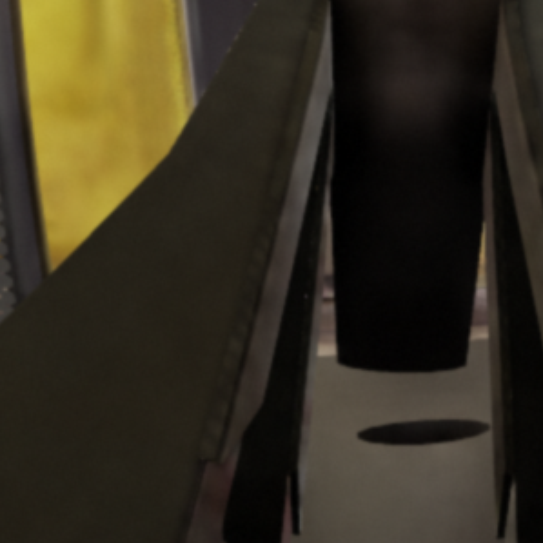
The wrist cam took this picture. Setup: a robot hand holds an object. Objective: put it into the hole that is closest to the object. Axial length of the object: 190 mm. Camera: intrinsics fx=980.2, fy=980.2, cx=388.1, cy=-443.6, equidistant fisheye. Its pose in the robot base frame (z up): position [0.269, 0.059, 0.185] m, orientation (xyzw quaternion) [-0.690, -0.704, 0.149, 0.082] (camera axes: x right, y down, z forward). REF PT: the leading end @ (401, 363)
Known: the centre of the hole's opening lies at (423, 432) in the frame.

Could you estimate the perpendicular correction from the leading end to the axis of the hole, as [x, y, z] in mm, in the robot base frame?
[-1.4, -0.2, -5.3]
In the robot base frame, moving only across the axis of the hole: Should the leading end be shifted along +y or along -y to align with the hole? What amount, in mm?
0.2 mm -y
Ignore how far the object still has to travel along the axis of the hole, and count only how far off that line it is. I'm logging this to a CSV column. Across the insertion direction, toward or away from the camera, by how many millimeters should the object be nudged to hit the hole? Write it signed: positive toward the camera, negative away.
-5.4
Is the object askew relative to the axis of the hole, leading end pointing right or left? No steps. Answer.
left
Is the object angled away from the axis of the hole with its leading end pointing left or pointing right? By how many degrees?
7° left
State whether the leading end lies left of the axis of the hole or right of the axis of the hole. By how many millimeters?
0.9 mm left
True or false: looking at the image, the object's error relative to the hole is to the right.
False
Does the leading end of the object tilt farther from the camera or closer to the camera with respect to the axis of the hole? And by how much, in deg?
18° farther
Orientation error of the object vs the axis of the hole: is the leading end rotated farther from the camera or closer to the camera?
farther
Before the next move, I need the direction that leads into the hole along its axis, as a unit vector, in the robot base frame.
[0.96, 0.16, -0.25]
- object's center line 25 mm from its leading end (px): (406, 257)
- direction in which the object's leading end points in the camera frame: [-0.01, 0.98, 0.21]
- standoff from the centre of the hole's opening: 20.1 mm
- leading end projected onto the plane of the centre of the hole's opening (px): (422, 457)
